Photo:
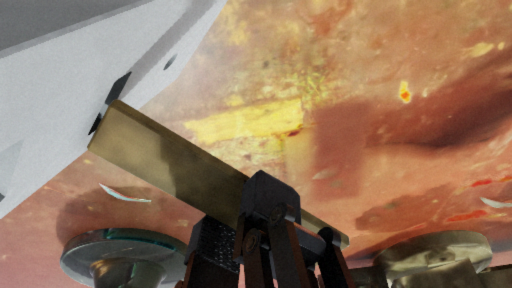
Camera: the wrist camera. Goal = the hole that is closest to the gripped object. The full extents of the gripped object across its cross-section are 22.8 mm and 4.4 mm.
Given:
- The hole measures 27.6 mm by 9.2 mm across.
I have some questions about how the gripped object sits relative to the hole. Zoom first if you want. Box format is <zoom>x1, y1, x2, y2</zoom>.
<zoom>0, 8, 280, 288</zoom>
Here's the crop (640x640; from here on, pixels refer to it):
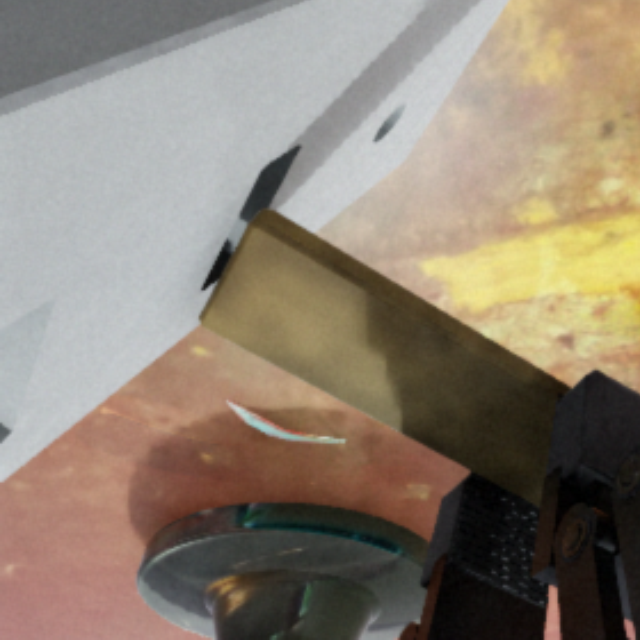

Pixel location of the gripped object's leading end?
(227, 265)

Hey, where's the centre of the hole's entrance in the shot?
(249, 220)

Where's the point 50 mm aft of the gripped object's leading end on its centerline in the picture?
(531, 437)

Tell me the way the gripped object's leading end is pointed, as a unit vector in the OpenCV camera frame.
[-0.81, -0.51, -0.30]

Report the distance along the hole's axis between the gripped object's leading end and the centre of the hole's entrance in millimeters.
3 mm

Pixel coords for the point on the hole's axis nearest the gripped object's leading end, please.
(264, 233)

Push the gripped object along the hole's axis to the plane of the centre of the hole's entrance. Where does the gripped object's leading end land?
(211, 253)

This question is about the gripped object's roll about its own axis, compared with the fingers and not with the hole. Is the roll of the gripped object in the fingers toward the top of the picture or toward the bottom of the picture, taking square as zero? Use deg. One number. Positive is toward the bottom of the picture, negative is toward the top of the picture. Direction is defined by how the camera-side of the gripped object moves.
-2

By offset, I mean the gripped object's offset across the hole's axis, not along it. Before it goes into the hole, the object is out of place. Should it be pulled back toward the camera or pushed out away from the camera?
Pushed out

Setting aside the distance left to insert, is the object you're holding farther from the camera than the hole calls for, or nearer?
Nearer

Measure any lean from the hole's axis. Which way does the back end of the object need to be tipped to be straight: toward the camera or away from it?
The back end needs to be tipped toward the camera.

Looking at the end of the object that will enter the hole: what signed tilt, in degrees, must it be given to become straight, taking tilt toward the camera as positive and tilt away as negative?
-8°

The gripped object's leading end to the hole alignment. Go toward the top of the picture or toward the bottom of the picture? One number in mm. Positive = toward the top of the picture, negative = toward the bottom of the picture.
+7

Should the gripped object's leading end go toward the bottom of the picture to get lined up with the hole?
No

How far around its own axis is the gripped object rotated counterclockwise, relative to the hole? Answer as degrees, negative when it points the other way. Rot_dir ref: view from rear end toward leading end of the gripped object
-3

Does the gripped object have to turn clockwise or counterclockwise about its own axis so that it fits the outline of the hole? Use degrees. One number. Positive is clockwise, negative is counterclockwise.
-3
